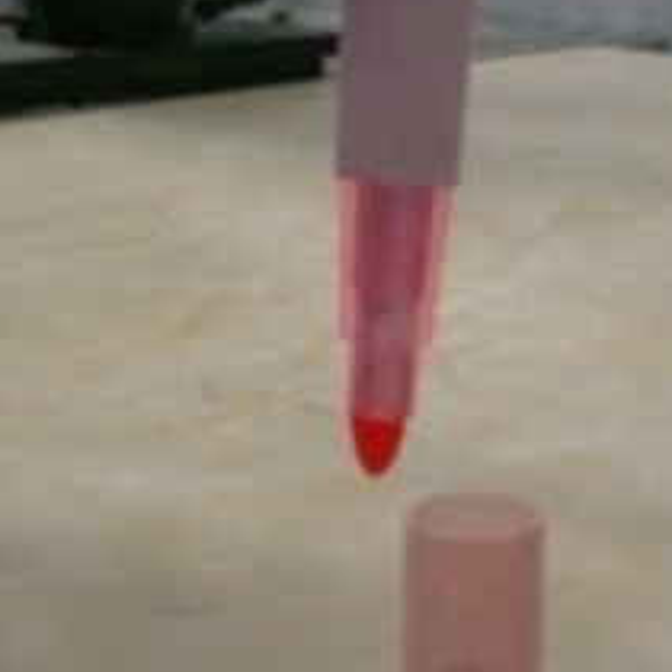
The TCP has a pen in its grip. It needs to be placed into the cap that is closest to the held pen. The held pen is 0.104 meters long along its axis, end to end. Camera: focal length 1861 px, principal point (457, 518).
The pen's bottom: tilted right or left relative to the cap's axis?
Left
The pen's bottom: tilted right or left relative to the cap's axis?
Left
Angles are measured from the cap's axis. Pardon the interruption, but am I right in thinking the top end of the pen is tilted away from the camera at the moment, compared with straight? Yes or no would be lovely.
Yes
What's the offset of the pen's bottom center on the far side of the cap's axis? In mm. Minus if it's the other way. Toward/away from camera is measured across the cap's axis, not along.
+4.1
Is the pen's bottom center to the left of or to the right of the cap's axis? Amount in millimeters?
9.0 mm left
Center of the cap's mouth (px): (475, 513)
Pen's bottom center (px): (374, 477)
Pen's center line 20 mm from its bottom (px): (390, 255)
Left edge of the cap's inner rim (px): (413, 513)
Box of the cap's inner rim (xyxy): [414, 493, 535, 535]
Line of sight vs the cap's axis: 70 degrees
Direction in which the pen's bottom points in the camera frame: [-0.08, 0.99, 0.15]
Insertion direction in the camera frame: [-0.01, 0.94, 0.35]
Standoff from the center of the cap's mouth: 1.9 mm
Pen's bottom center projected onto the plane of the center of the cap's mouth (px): (374, 497)
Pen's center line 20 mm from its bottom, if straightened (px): (374, 260)
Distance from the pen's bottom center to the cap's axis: 9.9 mm
